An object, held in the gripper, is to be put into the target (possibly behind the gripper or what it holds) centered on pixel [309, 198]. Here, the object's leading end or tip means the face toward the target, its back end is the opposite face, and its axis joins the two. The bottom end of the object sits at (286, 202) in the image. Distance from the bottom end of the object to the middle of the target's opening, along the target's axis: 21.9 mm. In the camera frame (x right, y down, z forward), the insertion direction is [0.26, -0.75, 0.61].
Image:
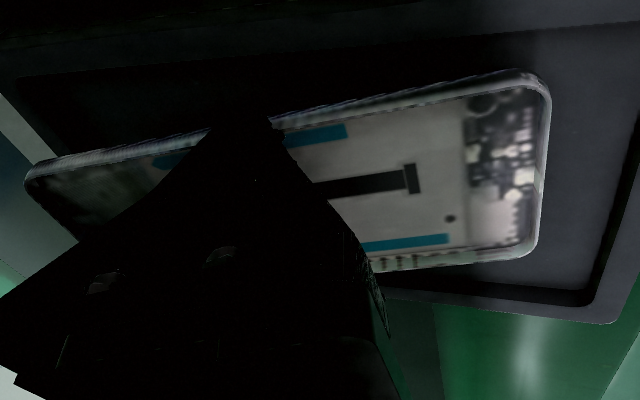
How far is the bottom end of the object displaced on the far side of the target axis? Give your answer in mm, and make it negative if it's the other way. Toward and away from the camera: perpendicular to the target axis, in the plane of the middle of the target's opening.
-21.7
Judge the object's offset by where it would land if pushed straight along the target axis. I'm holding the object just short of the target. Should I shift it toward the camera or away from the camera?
I should shift it away from the camera.
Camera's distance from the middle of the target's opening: 19.2 cm
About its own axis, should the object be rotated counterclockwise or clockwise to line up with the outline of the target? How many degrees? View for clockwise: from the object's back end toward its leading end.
Clockwise, 1 degree
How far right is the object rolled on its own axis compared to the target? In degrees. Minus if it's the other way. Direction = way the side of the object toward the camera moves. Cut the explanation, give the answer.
-1
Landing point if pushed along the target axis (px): (303, 159)
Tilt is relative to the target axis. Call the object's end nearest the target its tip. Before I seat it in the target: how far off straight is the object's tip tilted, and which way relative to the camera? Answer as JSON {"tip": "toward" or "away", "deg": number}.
{"tip": "away", "deg": 7}
